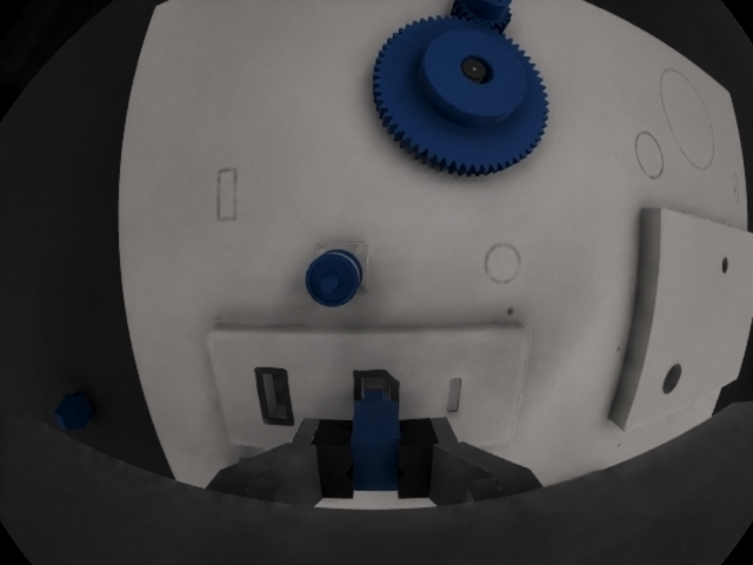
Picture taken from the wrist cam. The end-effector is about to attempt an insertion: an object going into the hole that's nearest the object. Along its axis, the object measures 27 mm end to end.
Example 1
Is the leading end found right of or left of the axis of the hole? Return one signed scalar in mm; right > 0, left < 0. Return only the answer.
-0.2
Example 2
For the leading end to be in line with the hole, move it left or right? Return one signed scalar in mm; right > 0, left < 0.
0.2
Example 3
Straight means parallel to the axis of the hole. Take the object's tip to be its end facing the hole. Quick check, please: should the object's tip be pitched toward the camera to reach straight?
No
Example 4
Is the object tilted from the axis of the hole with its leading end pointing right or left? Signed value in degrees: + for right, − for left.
0
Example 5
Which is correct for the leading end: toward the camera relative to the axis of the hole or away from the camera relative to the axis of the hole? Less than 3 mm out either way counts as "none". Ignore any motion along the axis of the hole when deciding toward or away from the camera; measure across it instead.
none
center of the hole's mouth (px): (376, 400)
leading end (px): (375, 409)
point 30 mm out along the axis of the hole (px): (376, 456)
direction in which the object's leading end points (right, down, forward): [0.00, -0.22, 0.98]
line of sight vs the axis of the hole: 31°
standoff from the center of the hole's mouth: 5.6 mm
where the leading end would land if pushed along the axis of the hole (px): (375, 400)
